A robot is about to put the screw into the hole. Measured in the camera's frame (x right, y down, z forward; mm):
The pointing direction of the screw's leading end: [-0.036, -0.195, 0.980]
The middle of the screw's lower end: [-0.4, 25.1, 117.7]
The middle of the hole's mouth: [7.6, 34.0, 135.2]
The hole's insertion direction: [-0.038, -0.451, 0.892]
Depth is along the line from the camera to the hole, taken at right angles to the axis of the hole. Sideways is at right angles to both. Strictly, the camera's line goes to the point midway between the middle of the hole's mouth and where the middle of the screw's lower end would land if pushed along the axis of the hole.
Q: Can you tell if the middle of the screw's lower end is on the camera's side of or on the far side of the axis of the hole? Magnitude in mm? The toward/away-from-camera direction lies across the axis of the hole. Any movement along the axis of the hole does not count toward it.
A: camera's side, 17 mm
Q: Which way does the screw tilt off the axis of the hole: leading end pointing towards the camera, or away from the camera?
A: away
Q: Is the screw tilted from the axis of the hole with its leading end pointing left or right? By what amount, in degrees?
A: left, 1°
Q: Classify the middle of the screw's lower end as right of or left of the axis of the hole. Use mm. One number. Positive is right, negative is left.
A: -7
